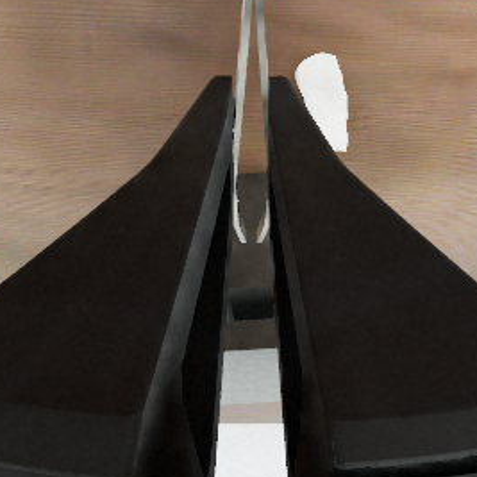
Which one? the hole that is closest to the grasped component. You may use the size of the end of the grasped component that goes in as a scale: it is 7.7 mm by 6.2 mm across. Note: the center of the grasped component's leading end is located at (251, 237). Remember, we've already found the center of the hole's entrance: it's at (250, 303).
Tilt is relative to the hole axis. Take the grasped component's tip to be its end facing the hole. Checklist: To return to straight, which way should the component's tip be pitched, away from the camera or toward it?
The tip should be pitched 2° toward the camera.
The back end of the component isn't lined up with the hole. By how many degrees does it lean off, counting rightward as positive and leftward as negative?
+3°
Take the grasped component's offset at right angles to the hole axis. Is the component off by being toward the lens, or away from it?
Away from the lens, 1.4 mm.
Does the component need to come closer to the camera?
Yes.
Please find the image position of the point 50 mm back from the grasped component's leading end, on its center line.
(251, 77)
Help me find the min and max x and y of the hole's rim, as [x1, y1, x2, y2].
[228, 285, 274, 321]
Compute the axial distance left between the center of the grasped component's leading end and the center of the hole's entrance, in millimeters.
29.9 mm
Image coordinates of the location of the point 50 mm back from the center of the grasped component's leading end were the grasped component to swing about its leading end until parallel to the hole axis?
(234, 73)
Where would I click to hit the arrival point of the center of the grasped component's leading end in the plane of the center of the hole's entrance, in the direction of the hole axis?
(258, 297)
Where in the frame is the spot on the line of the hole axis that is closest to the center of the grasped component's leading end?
(242, 244)
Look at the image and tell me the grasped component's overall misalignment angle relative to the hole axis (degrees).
3°
